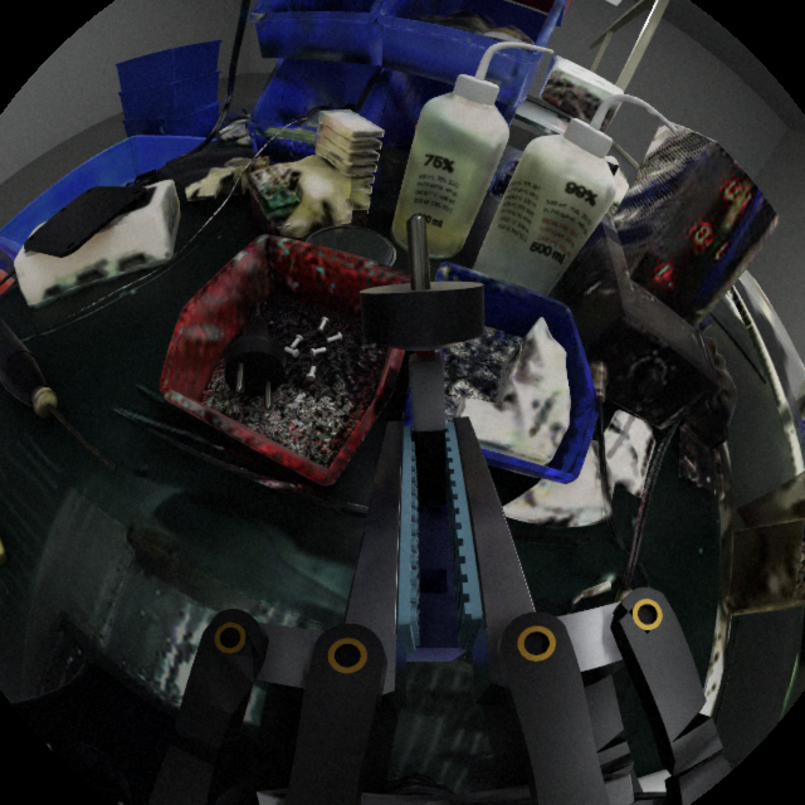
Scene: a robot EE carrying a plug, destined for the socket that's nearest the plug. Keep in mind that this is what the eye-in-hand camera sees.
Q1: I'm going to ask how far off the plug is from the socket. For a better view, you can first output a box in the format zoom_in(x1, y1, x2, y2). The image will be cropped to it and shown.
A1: zoom_in(360, 390, 520, 550)
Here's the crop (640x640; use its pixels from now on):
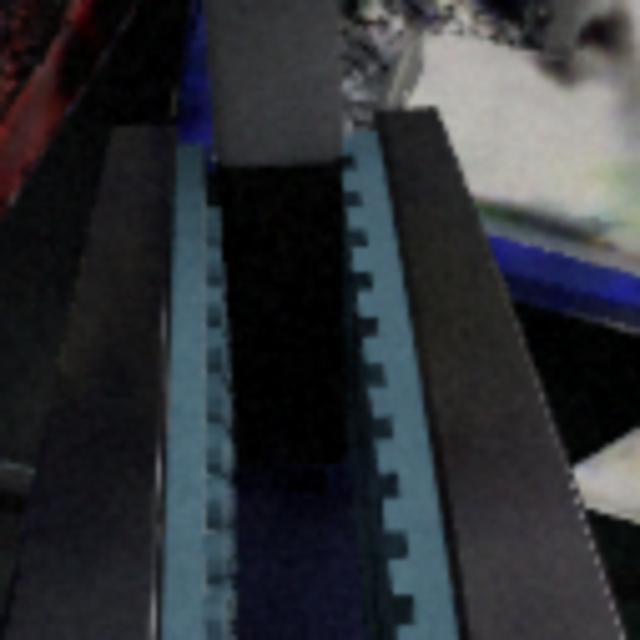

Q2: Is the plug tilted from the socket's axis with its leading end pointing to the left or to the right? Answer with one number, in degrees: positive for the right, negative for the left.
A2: 11.9

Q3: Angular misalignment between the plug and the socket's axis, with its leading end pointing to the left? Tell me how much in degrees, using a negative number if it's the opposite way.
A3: -11.9

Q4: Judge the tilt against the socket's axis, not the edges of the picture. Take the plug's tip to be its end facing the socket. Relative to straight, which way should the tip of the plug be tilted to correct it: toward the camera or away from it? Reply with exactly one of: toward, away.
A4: away

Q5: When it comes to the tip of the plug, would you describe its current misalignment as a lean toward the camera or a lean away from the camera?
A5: Toward

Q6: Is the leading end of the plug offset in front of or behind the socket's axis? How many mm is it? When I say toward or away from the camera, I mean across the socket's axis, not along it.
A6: in front, 2 mm

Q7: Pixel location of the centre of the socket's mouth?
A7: x=287, y=437

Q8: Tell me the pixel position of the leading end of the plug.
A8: x=290, y=435

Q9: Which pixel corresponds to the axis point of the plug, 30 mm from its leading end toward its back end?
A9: x=277, y=117

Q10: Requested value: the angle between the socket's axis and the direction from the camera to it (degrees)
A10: 35.8 deg

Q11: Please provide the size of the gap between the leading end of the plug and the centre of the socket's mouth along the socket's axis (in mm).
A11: 4 mm

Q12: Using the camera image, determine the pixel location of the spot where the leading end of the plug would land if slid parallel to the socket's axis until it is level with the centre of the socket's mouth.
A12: x=284, y=458

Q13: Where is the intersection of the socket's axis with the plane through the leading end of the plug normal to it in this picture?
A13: x=293, y=414

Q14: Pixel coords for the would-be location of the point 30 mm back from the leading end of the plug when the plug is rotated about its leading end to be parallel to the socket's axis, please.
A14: x=349, y=183
